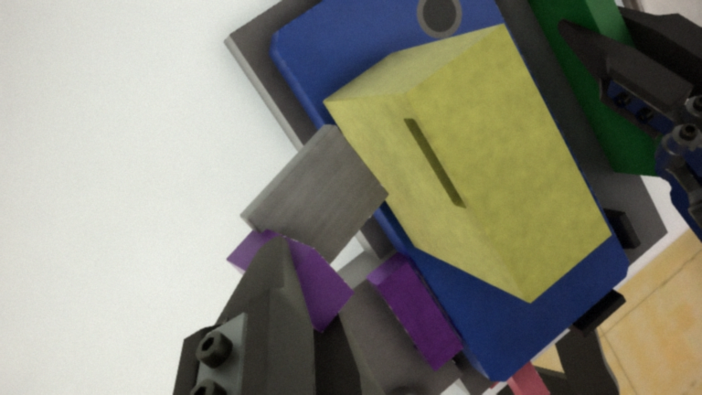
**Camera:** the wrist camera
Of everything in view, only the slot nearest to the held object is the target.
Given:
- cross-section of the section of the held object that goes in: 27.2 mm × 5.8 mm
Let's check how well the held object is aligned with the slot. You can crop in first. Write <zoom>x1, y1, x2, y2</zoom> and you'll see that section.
<zoom>180, 0, 530, 350</zoom>
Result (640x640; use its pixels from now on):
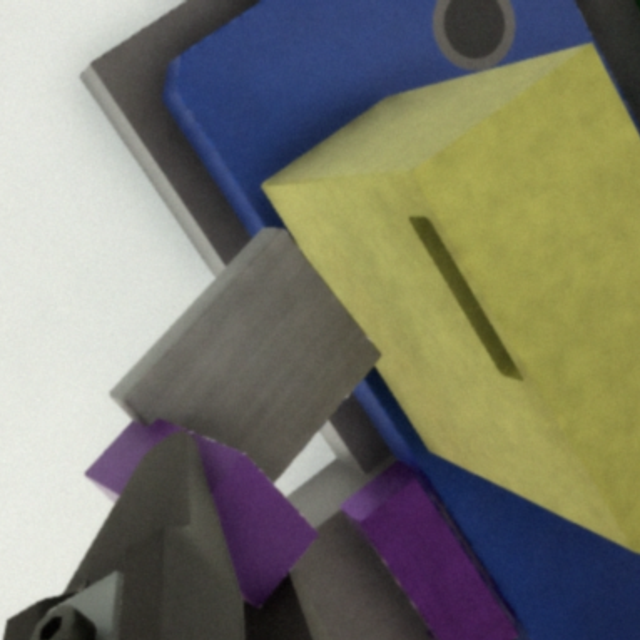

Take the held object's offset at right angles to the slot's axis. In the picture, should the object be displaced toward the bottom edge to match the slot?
Yes

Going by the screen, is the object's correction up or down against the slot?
The correction is down on the screen.

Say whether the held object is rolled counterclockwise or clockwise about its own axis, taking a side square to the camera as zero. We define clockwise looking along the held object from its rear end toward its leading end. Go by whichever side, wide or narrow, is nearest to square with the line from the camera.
Clockwise

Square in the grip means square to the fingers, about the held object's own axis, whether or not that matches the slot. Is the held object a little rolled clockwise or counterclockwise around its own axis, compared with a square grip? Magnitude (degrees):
Counterclockwise, 1°

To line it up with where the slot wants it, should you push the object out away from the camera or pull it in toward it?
Pull in

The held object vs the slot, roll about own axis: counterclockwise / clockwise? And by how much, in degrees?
Clockwise, 10°

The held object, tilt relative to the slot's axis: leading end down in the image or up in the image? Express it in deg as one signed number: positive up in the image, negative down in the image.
+12

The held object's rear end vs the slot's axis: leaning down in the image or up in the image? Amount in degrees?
Down, 12°

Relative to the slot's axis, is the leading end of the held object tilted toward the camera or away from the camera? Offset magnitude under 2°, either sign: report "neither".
Away

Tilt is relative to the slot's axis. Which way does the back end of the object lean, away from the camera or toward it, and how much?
Toward the camera, 7 degrees.
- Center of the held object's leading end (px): (325, 291)
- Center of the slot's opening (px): (466, 299)
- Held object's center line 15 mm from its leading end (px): (262, 363)
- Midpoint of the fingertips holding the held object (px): (209, 477)
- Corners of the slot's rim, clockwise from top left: (406, 216), (427, 216), (525, 382), (501, 375)
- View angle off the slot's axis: 71°
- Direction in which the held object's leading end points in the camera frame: [0.63, -0.72, 0.29]
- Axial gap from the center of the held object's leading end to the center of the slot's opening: 0.0139 m
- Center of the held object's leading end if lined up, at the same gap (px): (391, 355)
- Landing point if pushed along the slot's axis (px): (397, 239)
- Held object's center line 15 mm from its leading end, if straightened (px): (246, 349)
